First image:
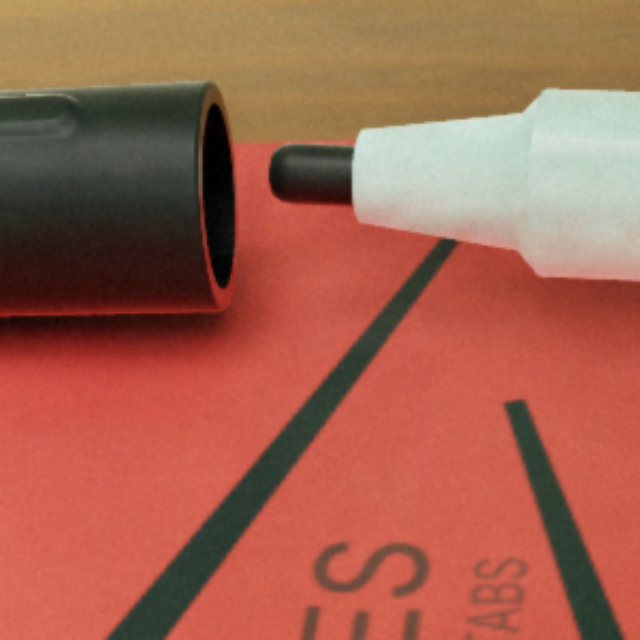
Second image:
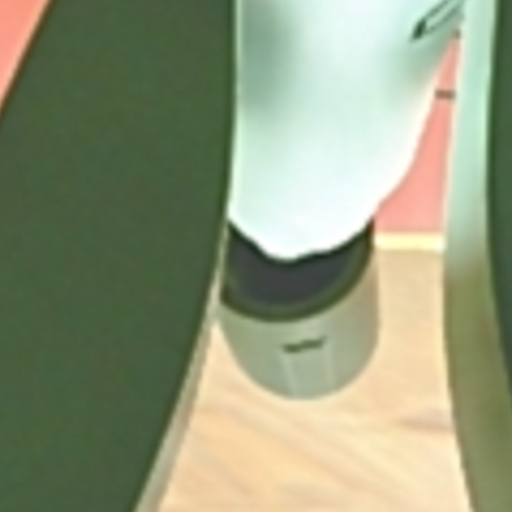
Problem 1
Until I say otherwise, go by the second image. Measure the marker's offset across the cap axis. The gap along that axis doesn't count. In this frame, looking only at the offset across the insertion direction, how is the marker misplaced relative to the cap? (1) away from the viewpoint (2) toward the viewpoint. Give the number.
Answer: 2
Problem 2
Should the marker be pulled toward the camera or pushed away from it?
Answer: pushed
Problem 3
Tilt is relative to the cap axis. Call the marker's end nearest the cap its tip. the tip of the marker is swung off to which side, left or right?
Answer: left
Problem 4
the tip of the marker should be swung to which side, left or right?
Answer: right
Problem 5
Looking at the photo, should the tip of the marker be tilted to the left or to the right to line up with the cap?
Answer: To the right.
